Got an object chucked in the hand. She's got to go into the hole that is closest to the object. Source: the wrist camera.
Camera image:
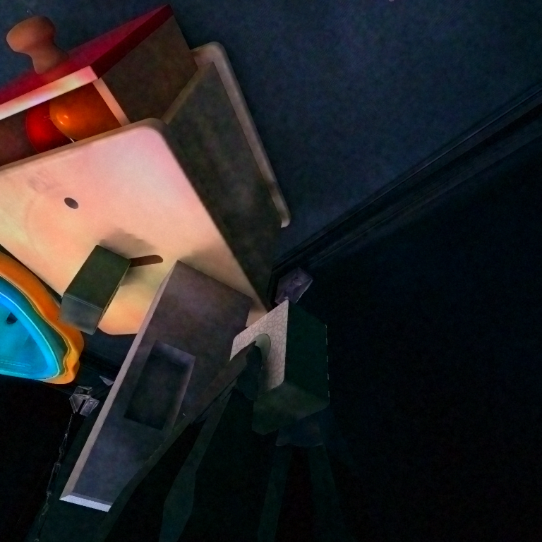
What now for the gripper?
Swing the object's tail end 8° left and 6° down in the image, pivoting on its leading end. Shift the object 26 mm left and 6 mm up in the image. Then slide it straight in.

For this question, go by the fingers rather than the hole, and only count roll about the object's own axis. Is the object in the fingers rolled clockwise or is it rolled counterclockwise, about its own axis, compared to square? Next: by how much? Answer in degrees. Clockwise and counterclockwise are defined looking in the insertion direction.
Counterclockwise, 1°

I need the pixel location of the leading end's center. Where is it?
(247, 383)

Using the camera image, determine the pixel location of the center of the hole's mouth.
(162, 384)

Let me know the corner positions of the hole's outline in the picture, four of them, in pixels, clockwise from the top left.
(155, 339), (196, 357), (171, 434), (122, 417)

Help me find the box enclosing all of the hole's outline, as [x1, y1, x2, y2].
[122, 339, 196, 434]

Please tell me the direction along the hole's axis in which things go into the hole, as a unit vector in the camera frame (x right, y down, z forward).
[-0.53, 0.49, 0.69]

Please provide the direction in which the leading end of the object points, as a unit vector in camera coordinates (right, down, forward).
[-0.64, 0.53, 0.56]

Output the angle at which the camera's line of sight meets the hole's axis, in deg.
23°

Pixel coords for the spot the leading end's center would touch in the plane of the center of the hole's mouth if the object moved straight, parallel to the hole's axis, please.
(211, 404)

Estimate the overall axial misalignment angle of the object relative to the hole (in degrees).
10°
